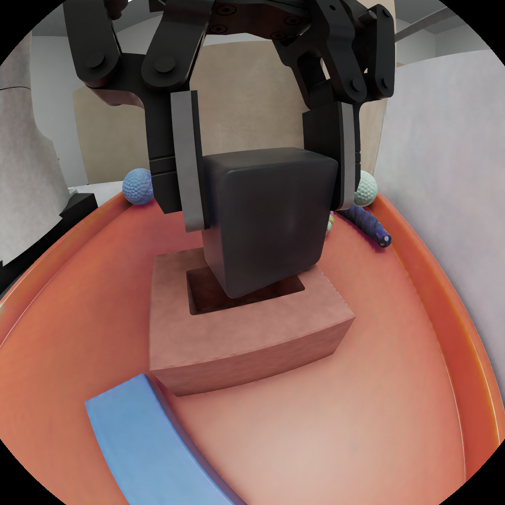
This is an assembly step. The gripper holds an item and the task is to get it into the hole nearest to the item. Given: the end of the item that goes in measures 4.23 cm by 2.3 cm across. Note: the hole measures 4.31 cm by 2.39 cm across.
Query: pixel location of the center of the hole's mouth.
[242, 280]
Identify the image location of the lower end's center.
[264, 264]
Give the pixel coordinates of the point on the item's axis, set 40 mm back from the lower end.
[270, 164]
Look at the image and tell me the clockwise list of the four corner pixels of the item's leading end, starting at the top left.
[206, 263], [286, 237], [319, 264], [231, 302]
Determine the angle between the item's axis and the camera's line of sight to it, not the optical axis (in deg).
49 degrees
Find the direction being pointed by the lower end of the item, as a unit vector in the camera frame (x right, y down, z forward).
[-0.02, 0.79, 0.61]
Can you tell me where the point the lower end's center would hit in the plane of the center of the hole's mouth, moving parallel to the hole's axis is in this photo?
[263, 268]
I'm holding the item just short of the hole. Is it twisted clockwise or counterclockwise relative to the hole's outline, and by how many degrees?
Counterclockwise, 13 degrees.
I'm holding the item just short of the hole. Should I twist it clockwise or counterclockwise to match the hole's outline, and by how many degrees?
Clockwise, 13 degrees.
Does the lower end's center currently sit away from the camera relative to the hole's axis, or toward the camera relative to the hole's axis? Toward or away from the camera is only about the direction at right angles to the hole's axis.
away
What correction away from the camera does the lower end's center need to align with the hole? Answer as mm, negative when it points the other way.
-7
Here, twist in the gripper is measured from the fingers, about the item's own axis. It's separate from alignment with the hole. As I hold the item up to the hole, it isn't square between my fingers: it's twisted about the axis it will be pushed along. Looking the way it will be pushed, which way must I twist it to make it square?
Clockwise
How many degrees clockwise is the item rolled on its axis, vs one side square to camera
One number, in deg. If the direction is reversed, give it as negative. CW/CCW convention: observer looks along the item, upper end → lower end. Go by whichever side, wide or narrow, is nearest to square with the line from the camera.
-35
